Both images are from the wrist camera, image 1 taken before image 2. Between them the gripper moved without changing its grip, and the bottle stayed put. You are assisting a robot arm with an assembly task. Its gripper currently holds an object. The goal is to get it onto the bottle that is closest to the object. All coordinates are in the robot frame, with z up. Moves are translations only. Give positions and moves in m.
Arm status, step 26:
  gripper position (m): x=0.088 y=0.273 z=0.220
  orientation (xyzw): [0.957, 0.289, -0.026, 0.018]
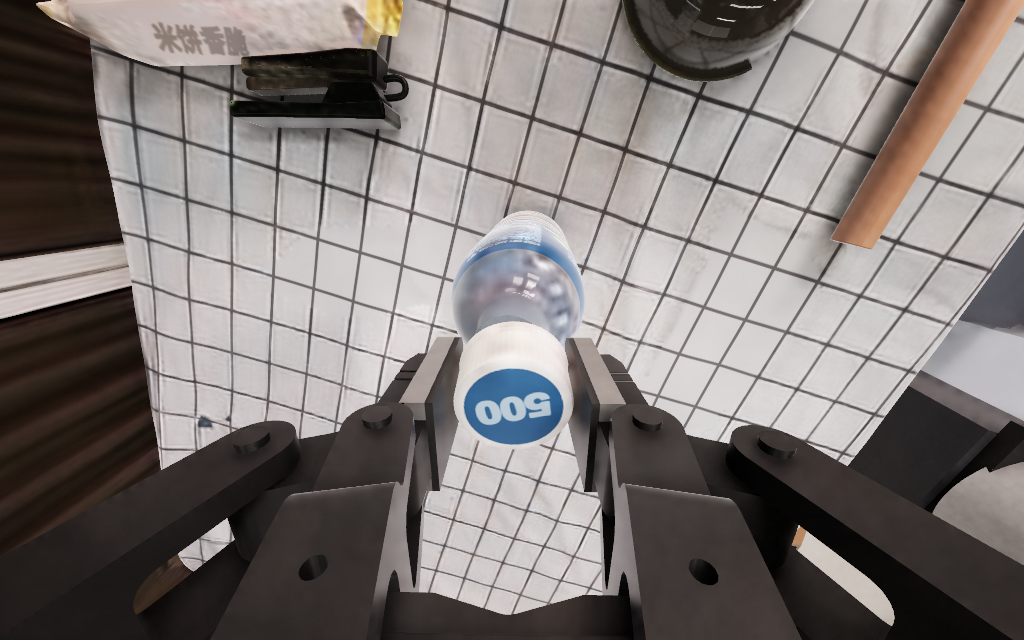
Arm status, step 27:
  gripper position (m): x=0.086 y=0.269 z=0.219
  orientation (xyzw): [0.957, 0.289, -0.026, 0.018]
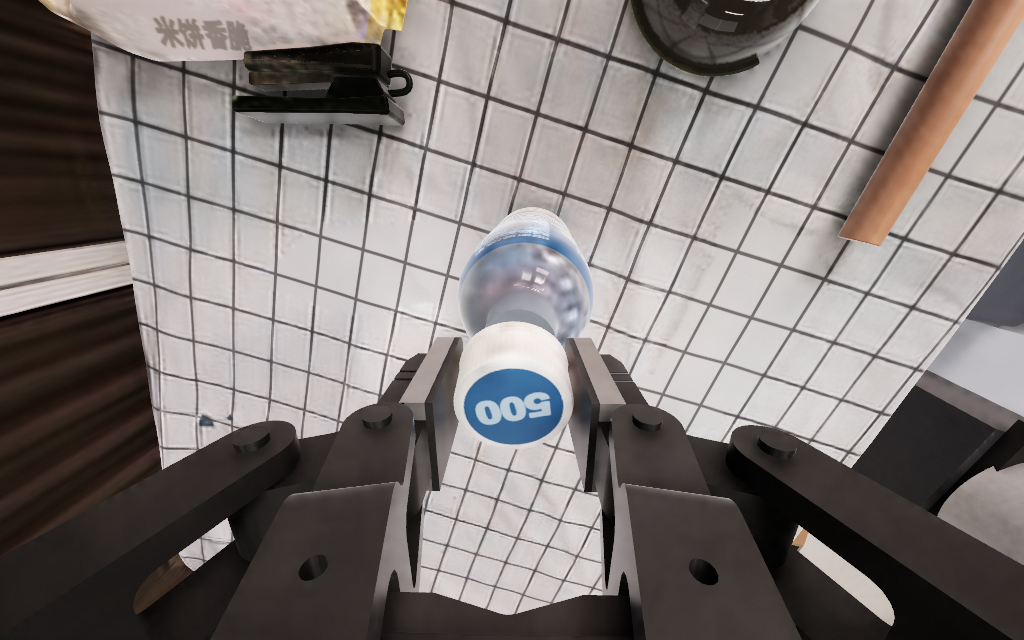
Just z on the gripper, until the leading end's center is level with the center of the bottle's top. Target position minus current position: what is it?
x=0.000 y=0.000 z=-0.017
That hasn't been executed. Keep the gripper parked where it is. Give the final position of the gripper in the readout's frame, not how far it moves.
x=0.086 y=0.269 z=0.219
